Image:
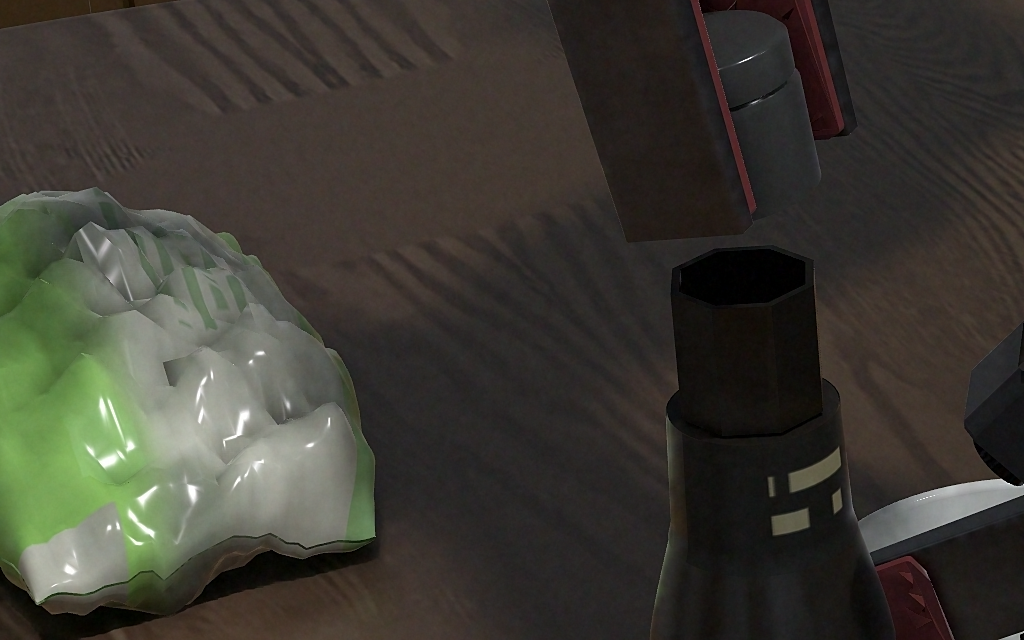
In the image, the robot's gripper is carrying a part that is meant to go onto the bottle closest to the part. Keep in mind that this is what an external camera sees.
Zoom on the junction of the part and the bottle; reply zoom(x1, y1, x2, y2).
zoom(580, 50, 910, 380)
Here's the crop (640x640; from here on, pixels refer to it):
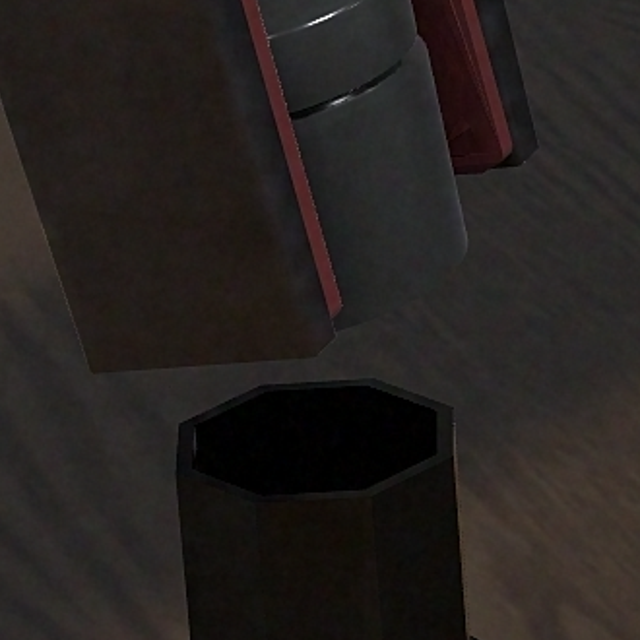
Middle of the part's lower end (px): [287, 277]
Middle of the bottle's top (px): [314, 439]
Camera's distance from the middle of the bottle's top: 70.1 cm
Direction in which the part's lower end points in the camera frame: [0.22, 0.90, 0.36]
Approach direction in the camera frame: [0.10, 0.90, 0.43]
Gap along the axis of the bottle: 18.2 mm
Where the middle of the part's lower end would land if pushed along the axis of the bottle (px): [304, 469]
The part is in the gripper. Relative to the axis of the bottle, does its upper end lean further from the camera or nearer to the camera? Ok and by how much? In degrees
3° further
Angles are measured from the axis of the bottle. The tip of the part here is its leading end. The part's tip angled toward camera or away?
toward
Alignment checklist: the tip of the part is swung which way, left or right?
right
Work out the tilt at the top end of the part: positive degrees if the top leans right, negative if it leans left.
-7°
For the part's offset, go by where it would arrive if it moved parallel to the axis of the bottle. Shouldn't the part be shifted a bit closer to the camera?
No
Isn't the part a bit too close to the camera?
Yes
